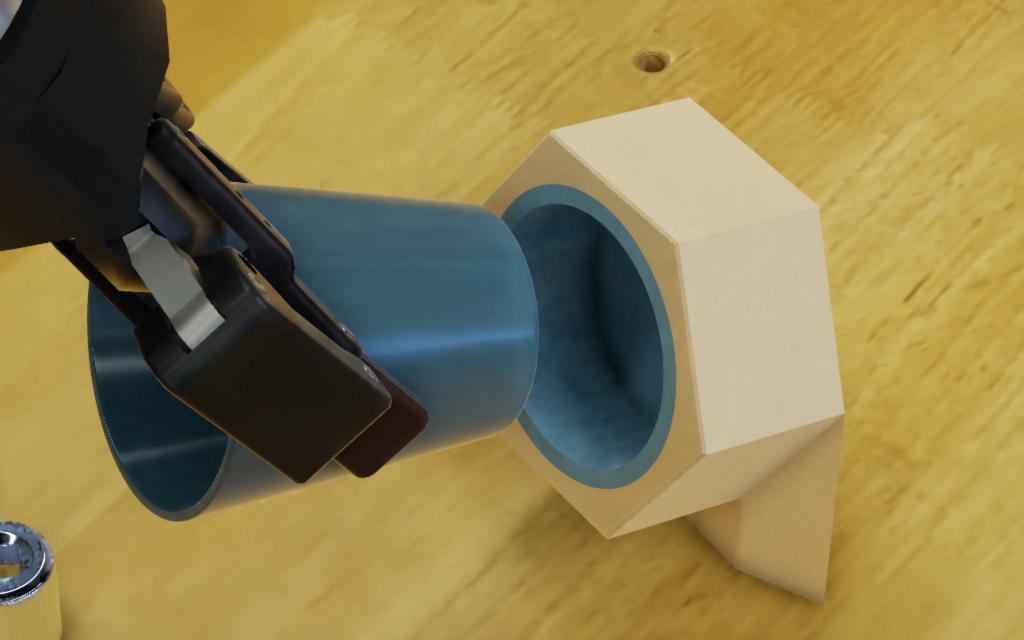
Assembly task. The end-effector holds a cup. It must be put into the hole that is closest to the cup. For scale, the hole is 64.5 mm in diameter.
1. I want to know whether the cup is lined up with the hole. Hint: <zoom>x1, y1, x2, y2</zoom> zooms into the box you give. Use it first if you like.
<zoom>230, 10, 860, 640</zoom>
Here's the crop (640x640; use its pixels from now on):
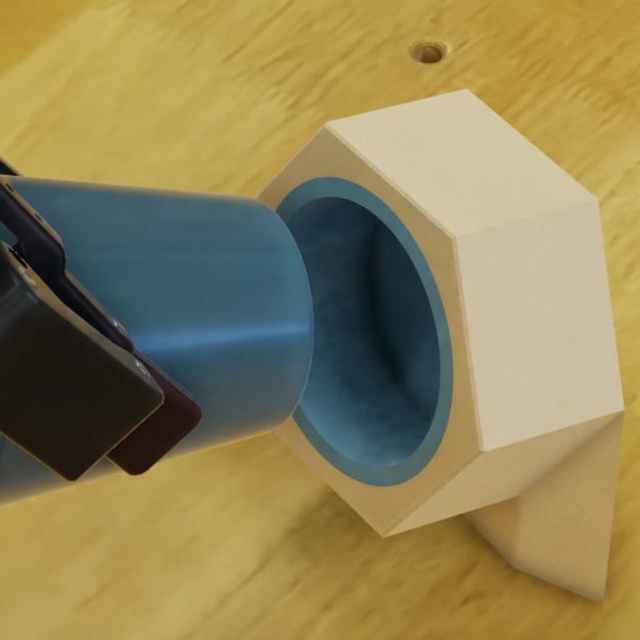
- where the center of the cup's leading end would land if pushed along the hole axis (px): (338, 292)
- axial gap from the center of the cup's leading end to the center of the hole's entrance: 0.024 m
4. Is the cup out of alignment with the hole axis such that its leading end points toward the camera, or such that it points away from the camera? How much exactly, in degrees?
toward, 4°
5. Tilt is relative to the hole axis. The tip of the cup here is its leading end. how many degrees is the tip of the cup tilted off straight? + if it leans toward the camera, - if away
+4°
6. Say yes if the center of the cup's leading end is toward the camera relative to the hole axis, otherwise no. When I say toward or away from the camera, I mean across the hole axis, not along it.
no
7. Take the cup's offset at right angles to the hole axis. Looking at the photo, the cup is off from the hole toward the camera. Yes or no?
No
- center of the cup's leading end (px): (256, 314)
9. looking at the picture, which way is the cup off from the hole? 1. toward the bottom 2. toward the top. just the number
2
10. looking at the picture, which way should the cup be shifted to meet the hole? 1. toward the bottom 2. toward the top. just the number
1
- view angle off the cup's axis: 60°
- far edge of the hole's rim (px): (277, 352)
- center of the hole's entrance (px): (352, 332)
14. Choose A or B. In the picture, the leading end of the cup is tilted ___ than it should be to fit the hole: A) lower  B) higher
A
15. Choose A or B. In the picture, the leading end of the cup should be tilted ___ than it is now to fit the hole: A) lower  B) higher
B
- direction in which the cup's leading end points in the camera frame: [0.86, -0.08, 0.50]
